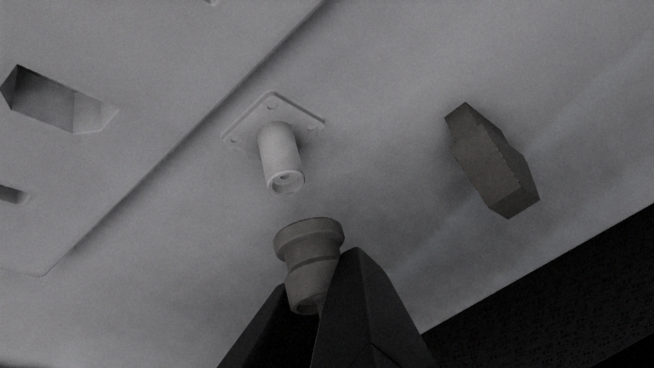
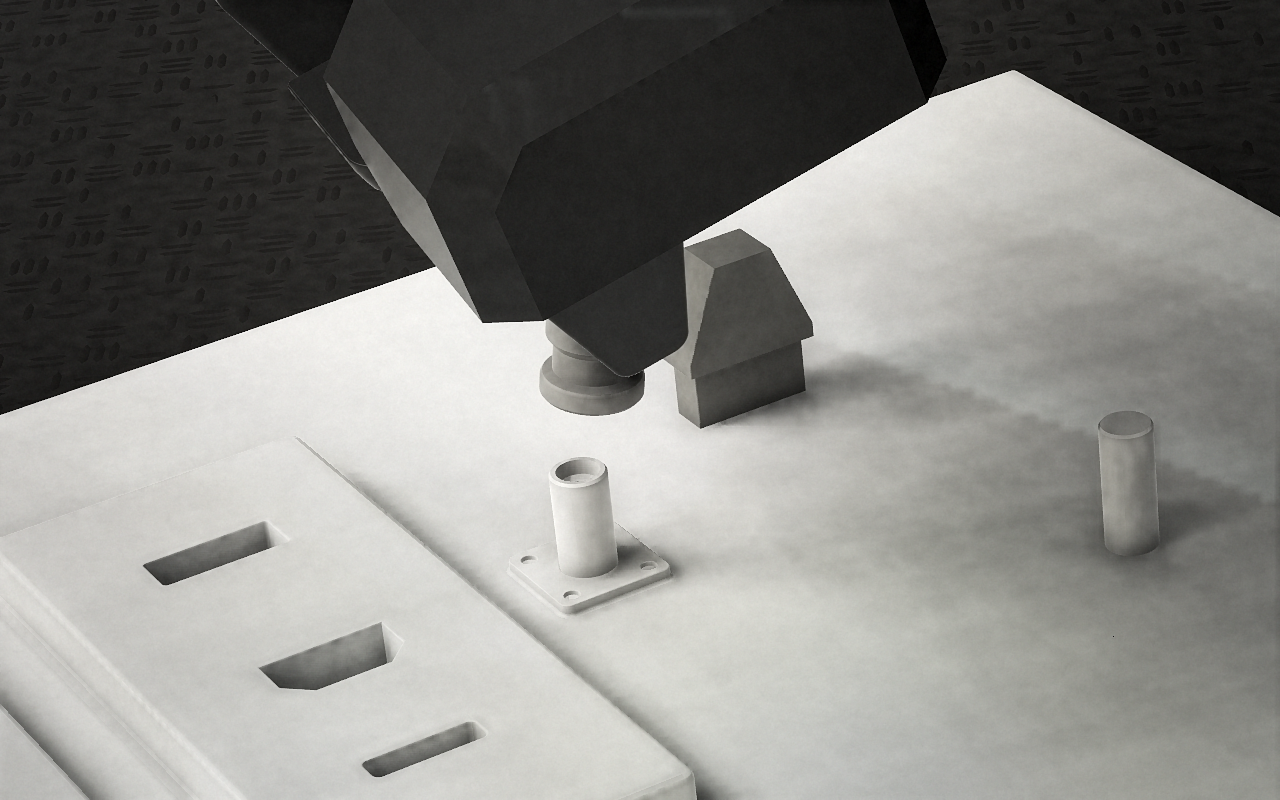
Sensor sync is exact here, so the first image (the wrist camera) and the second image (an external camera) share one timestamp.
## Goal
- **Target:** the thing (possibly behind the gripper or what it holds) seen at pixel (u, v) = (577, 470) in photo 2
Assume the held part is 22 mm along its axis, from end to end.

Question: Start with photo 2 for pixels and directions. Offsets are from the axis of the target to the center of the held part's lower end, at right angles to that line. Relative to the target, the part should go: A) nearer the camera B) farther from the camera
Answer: A
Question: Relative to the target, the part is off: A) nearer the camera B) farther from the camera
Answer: B
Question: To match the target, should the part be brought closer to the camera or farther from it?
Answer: Closer
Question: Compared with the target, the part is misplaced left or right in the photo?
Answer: Right
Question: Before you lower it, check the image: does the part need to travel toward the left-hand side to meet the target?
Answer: Yes
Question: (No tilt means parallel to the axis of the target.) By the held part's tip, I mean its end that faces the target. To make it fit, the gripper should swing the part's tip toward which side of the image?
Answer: Right
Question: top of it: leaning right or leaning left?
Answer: right
